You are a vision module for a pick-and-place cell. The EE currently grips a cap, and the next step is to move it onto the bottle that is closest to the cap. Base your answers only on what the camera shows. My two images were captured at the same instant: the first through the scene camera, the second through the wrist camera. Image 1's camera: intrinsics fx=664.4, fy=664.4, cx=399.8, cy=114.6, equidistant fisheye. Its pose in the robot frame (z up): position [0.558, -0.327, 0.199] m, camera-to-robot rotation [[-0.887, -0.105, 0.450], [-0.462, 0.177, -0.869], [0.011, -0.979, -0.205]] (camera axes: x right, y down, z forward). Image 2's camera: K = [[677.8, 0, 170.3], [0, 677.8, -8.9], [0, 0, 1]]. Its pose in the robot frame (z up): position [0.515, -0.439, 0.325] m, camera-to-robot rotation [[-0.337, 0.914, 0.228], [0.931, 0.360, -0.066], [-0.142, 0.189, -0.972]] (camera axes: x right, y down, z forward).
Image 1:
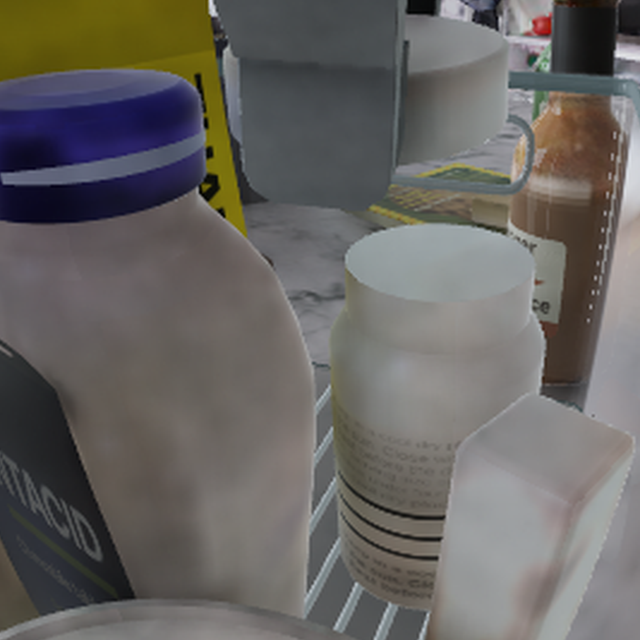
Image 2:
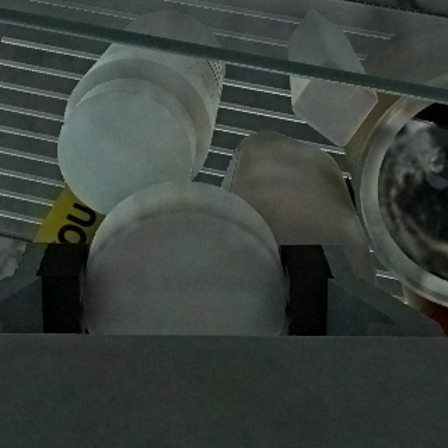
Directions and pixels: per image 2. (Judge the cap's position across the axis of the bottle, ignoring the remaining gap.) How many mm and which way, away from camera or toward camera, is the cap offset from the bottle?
4.2 mm away from the camera.
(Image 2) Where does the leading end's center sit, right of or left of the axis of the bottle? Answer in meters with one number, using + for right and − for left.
0.0250
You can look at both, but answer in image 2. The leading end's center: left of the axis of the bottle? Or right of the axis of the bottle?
right
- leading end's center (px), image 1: [368, 113]
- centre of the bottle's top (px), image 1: [440, 257]
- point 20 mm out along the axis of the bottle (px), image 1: [443, 168]
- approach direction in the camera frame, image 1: [-0.01, 0.98, 0.20]
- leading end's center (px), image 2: [183, 268]
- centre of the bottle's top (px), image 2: [123, 156]
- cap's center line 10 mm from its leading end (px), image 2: [184, 295]
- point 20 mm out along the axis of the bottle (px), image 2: [107, 188]
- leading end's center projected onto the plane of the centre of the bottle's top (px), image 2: [198, 198]
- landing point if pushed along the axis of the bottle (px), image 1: [368, 302]
